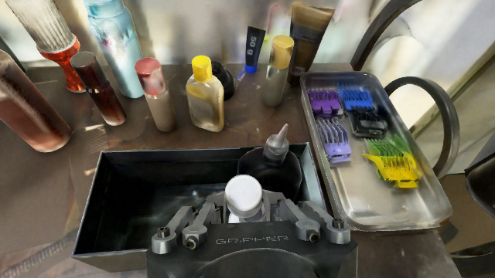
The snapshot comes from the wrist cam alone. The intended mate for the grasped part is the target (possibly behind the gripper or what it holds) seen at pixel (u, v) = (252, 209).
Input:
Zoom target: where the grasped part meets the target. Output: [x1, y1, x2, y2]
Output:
[180, 160, 280, 260]
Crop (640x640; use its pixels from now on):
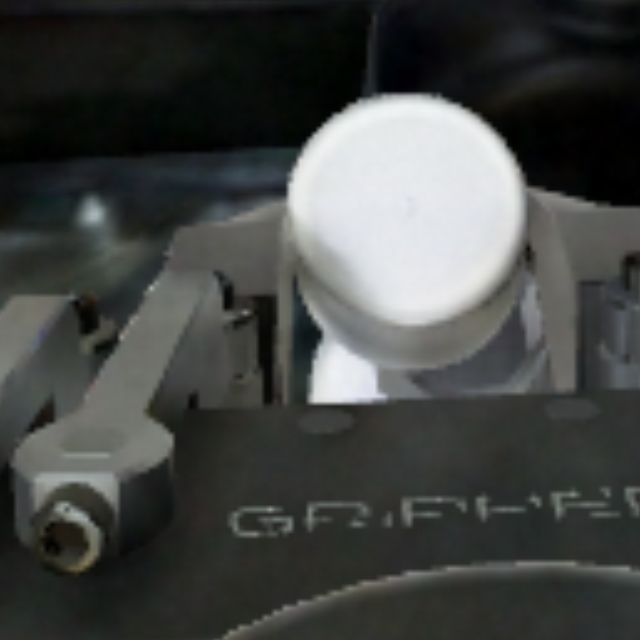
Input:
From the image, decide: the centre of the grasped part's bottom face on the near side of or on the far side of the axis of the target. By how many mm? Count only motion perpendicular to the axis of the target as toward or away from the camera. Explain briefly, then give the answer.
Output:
Lower end at (407, 255), target at (463, 313)
Gap along the axis ≈ 17.1 mm
Pushed straight on, it lands at (402, 298)
Its miss has a component of 4.2 px to the far side
Scale that way ≈ 6.56 px/mm
Offset = 4.2 / 6.56 = 0.6 mm
Answer: far side, 0.6 mm
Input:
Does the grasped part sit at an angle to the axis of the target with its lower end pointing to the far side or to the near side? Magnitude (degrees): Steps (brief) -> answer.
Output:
If it were straight, the grasped part would be seen about 21° from end-on
It's seen about 19° from end-on
Its top leans 21 - 19 = 2° to the near side, so its lower end points to the far side
Answer: far side, 2°
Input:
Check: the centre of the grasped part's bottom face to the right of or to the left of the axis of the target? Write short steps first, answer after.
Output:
Lower end at (407, 255), target at (463, 313)
Gap along the axis ≈ 17.1 mm
Pushed straight on, it lands at (402, 298)
Its miss has a component of 62.5 px left
Scale that way ≈ 6.8 px/mm
Offset = 62.5 / 6.8 = 9.2 mm
Answer: left
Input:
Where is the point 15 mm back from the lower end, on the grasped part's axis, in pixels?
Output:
(411, 217)
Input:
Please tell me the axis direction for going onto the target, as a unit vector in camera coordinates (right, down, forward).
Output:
[-0.06, 0.56, 0.82]
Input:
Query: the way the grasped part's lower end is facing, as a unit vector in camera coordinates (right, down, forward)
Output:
[-0.04, 0.54, 0.84]
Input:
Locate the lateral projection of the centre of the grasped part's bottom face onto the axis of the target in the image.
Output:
(472, 272)
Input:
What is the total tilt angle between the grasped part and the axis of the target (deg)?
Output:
2°
